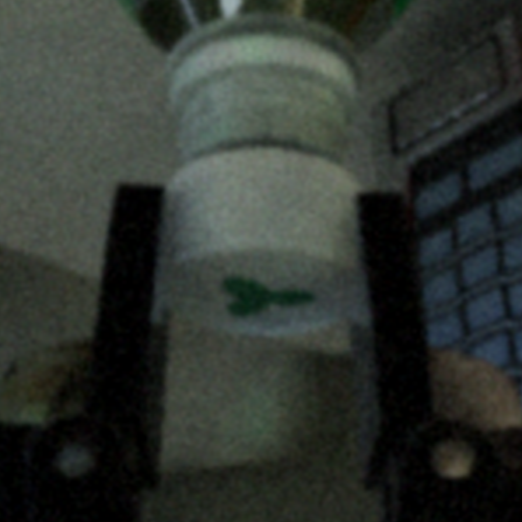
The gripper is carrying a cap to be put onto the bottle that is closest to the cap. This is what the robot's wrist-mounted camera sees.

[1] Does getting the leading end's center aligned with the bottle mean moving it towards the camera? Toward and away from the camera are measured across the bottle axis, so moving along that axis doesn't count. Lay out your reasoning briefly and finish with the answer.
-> Leading end at (263, 199), bottle at (264, 178)
Gap along the axis ≈ 5.6 mm
Pushed straight on, it lands at (262, 167)
Its miss has a component of 10.2 px towards the camera
Scale that way ≈ 3.22 px/mm
Offset = 10.2 / 3.22 = 3.2 mm
Answer: no
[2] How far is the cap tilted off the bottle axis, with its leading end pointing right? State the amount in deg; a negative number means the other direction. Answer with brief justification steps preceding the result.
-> Leading end at (263, 199)
10 mm back along its center line: (262, 258)
If it were straight, that would be at (263, 259)
The difference has a component of 0.9 px left
At about 6.89 px/mm, that's 0.9 / 6.89 = 0.1 mm
Its tail end leans asin(0.1 / 10) = 1° that way, so its leading end points right
Answer: 1
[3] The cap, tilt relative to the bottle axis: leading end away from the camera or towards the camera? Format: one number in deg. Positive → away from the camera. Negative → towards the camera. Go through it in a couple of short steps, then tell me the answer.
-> Leading end at (263, 199)
10 mm back along its center line: (262, 258)
If it were straight, that would be at (263, 259)
The difference has a component of 1.1 px towards the camera
At about 2.9 px/mm, that's 1.1 / 2.9 = 0.4 mm
Its tail end leans asin(0.4 / 10) = 2° that way, so its leading end points away from the camera
Answer: 2
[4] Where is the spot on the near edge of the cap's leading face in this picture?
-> (262, 143)
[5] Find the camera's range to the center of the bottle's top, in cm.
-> 16.3 cm
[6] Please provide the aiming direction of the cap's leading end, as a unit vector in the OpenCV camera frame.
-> [-0.04, -0.77, 0.64]
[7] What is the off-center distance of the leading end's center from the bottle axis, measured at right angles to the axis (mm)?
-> 3.2 mm
